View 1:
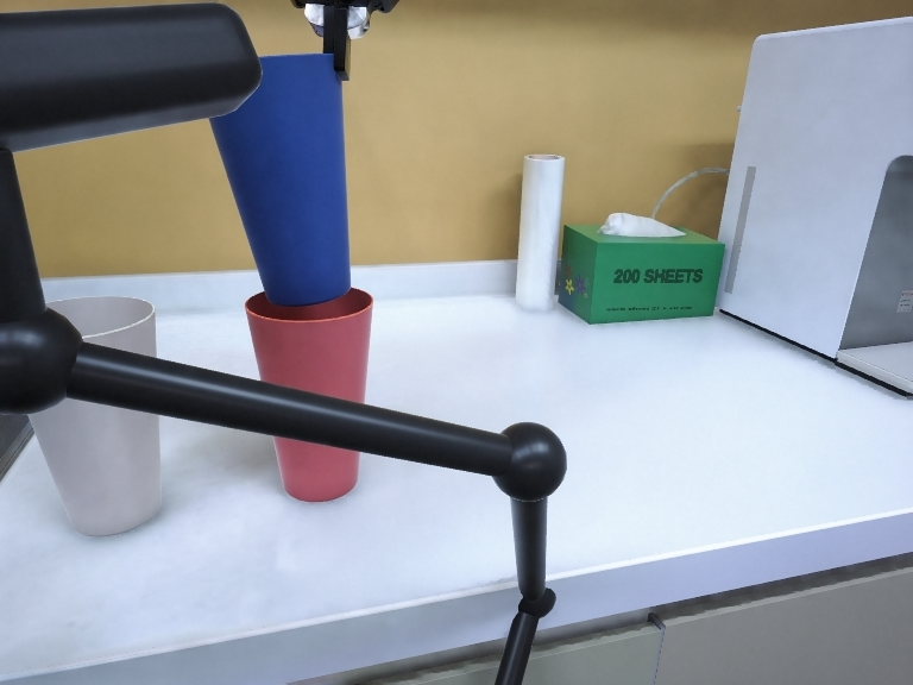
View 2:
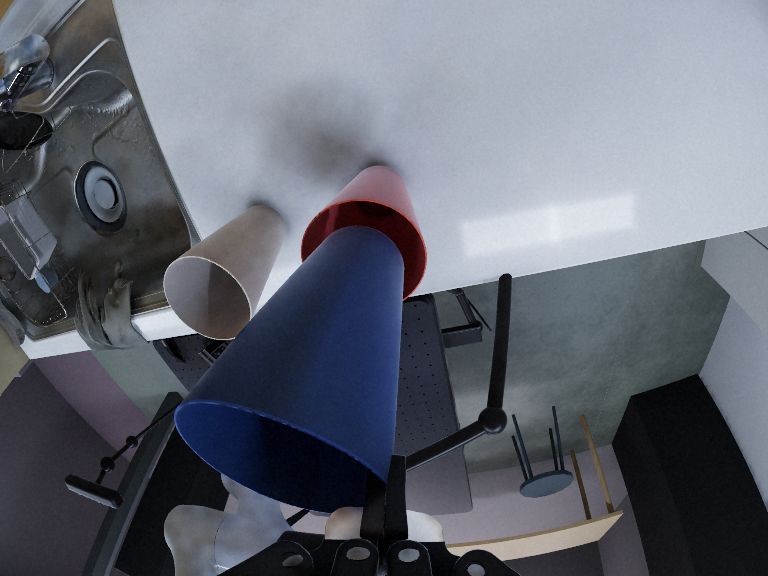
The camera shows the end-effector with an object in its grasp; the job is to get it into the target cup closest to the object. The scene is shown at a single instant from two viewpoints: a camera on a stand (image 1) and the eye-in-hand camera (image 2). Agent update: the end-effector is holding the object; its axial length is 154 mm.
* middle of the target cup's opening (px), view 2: [362, 259]
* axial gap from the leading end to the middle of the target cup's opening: 5.8 mm
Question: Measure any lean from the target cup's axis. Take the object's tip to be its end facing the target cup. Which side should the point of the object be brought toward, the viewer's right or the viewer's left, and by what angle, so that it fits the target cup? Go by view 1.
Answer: The viewer's left, 6.3°
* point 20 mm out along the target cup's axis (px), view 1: [308, 274]
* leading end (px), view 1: [309, 293]
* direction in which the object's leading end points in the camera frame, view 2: [0.17, -0.58, 0.80]
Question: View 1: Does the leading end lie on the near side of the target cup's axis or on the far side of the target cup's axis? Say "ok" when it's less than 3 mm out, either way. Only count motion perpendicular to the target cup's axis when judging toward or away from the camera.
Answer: ok
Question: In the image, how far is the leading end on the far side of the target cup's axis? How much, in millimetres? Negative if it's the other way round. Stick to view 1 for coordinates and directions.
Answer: 0.5
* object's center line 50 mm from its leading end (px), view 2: [342, 308]
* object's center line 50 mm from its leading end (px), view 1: [297, 225]
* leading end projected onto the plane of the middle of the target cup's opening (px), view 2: [362, 259]
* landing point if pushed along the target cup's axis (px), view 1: [310, 301]
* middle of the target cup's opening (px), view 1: [310, 301]
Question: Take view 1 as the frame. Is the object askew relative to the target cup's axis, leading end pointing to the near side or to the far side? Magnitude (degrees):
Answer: far side, 0.4°
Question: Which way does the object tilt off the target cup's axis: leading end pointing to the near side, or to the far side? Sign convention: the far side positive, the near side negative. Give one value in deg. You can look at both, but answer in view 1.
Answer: 0.4
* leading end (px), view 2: [361, 263]
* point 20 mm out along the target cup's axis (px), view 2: [359, 274]
